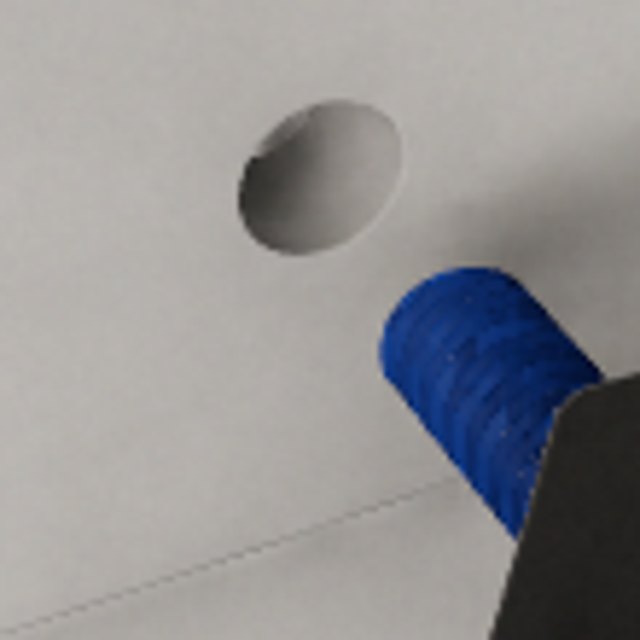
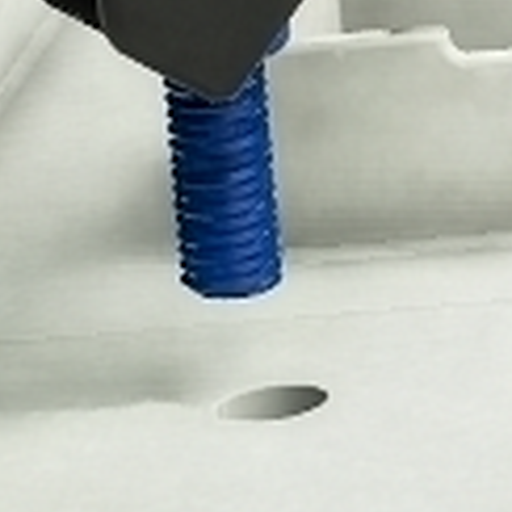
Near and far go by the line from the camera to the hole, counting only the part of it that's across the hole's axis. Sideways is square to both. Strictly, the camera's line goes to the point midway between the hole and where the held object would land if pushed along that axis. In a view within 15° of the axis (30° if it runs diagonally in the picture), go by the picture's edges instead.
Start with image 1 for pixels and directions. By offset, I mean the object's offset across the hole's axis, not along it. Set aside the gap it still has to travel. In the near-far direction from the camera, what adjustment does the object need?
Move it nearer the camera.
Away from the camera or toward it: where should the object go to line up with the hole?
Toward it
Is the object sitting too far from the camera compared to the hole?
Yes
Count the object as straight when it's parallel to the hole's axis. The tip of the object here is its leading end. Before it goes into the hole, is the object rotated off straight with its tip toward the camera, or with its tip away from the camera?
It's rotated with its tip away from the camera.
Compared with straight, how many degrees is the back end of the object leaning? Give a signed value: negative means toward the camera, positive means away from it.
-7°
